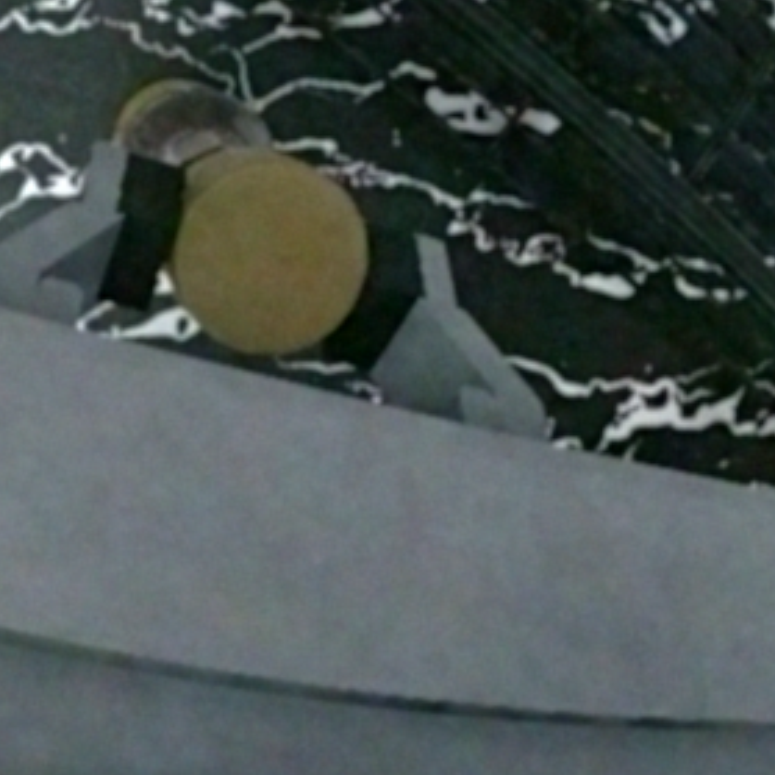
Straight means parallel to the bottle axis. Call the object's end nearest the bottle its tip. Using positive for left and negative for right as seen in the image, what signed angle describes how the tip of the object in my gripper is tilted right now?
3.1°
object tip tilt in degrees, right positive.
-3.1
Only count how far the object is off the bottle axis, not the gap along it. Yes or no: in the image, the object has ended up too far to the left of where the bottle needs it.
No
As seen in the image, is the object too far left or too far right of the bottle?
Too far right
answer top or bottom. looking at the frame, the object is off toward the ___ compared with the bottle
bottom
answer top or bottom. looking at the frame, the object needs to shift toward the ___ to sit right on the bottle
top
